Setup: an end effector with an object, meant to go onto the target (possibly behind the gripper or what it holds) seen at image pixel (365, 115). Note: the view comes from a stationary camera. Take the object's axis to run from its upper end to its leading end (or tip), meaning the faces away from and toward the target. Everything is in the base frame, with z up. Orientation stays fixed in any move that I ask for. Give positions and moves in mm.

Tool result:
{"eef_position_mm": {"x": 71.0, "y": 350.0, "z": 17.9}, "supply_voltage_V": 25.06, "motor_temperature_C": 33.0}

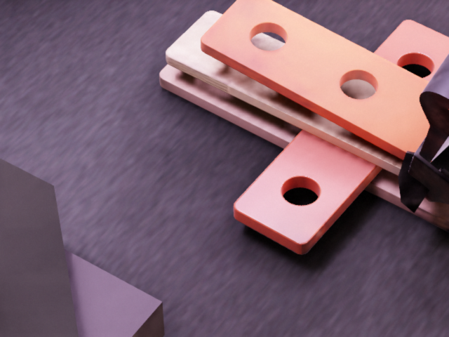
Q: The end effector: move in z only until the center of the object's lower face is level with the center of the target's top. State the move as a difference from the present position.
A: {"x": 0.0, "y": 0.0, "z": -7.2}
